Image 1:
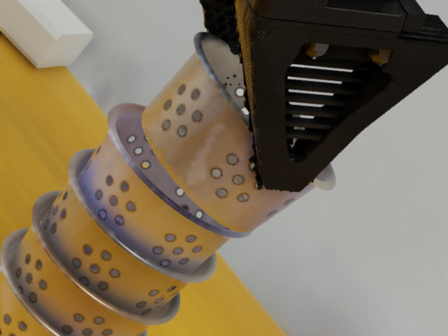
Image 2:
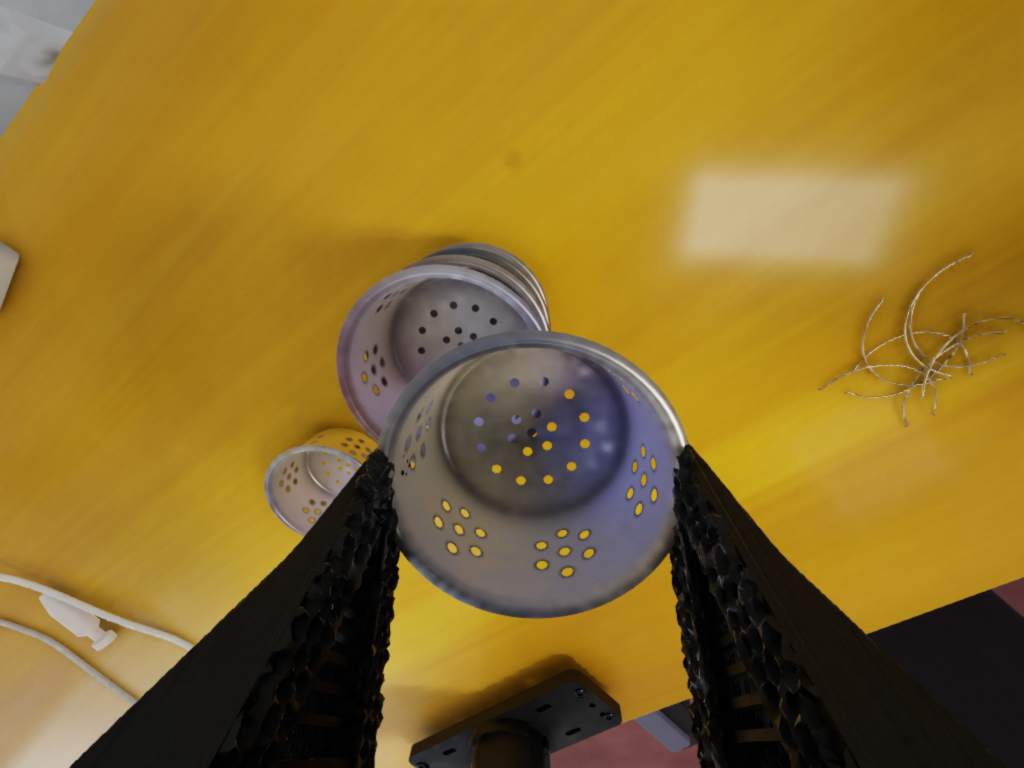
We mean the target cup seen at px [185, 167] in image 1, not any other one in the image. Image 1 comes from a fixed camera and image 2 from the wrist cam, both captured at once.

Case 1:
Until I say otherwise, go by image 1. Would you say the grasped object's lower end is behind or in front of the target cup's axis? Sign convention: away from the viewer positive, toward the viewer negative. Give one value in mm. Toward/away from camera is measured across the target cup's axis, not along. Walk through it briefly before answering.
Image 1: leading end at (196, 171), target cup at (185, 167)
Image 2: leading end at (531, 432), target cup at (445, 378)
Let g be the gap along the axis, d the offset away from image 1's camera, and s the offset to the right in image 1
s ≈ 4.3 mm
In image 1 it looks 1.4 mm out along the axis: 0.93 g + 0.36 d = 1.4
In image 2 it looks 31.6 mm across the axis (right is positive): -1.0 d + 0.03 s = 31.6
Solving: g = 13.7 mm, d = -31.5 mm
So: -31.5
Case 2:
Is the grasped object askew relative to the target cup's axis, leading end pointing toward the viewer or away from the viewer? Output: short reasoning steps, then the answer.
If it were straight, the grasped object would be seen about 69° from end-on
It's seen about 73° from end-on
Its back end leans 73 - 69 = 4° away from the viewer, so its leading end points toward the viewer
So: toward
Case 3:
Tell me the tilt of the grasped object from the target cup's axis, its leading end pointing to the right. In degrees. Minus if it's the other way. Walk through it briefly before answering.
Leading end at (196, 171)
20 mm back along its center line: (235, 137)
If it were straight, that would be at (230, 133)
The difference has a component of 6.7 px to the right
At about 2.75 px/mm, that's 6.7 / 2.75 = 2.4 mm
Its back end leans asin(2.4 / 20) = 7° that way, so its leading end points to the left
So: -7
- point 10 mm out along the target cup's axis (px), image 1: (200, 149)
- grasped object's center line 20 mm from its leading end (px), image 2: (531, 459)
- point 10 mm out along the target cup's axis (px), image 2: (439, 390)
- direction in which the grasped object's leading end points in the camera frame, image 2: [0.05, -0.26, 0.96]
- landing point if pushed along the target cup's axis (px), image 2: (532, 412)
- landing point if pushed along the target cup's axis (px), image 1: (173, 197)
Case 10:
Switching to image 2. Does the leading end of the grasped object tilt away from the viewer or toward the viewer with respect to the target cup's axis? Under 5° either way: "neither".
away
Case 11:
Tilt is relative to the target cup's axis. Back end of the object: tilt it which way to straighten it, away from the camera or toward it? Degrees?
Away from the camera, 8°
